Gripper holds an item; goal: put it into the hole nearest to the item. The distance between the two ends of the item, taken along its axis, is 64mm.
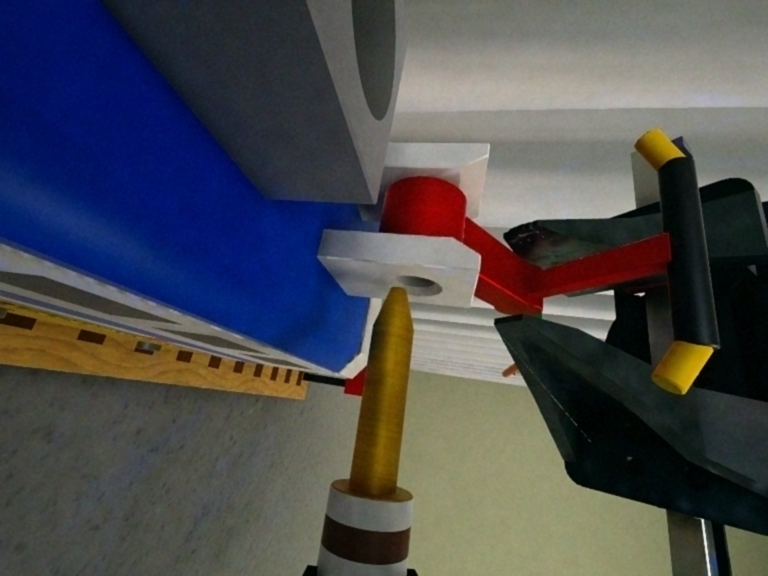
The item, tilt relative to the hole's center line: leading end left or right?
left
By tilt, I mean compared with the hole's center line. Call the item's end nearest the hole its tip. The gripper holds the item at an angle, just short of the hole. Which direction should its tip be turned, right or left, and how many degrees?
Right, 3 degrees
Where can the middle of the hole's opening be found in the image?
[414, 285]
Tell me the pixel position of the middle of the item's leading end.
[398, 289]
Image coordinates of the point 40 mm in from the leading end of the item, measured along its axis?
[368, 519]
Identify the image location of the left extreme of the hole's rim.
[389, 281]
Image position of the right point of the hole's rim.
[439, 290]
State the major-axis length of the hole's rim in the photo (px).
50 px
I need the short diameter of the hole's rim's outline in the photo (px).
17 px
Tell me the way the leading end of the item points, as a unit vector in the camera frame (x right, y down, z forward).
[0.14, -0.93, 0.33]
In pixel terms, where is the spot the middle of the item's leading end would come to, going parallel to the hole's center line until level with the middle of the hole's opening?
[399, 282]
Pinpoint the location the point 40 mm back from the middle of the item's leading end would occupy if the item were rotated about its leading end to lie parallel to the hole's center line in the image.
[357, 516]
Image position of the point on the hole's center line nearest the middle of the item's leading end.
[413, 292]
